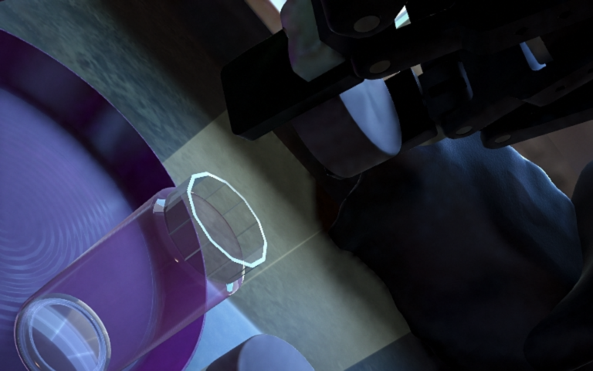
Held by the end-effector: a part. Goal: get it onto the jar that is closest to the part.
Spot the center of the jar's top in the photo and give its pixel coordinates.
(229, 218)
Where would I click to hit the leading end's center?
(319, 110)
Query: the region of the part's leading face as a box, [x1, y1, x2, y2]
[273, 44, 359, 177]
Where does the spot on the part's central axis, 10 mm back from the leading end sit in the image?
(348, 94)
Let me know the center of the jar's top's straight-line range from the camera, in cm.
20.9 cm
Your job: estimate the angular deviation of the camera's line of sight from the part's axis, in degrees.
68
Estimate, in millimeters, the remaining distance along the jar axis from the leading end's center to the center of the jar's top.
48.4 mm
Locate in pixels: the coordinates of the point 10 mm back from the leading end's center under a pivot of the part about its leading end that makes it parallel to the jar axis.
(346, 89)
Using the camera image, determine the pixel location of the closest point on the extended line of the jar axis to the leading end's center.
(343, 132)
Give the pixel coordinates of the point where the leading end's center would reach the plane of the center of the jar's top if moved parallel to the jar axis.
(203, 201)
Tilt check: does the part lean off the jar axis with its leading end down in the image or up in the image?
up
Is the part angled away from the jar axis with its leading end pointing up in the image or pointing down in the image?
up
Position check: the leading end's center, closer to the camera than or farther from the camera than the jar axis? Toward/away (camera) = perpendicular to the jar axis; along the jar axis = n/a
closer
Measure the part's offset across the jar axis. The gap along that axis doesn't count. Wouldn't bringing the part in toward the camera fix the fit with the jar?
No
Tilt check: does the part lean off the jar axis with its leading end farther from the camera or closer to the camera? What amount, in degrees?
7° farther
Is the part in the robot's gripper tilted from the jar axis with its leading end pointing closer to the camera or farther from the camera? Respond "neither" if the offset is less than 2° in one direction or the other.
farther
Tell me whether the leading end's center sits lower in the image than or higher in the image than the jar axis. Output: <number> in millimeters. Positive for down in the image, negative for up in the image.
-9.4
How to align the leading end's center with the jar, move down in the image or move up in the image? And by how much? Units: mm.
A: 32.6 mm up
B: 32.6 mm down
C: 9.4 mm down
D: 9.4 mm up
C
